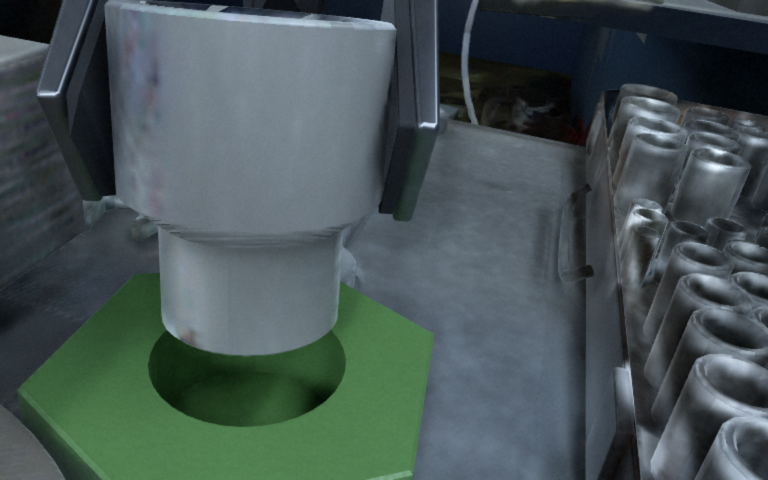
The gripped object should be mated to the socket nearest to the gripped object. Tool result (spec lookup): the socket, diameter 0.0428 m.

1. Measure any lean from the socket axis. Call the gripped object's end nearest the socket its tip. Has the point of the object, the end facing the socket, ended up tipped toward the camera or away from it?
Toward the camera
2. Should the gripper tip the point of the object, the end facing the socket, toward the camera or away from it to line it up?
Away from it
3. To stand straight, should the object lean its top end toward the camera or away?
toward
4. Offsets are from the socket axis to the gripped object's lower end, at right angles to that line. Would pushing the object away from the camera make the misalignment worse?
Yes
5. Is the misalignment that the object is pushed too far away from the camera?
Yes
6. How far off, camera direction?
4.7 mm too far from the camera.
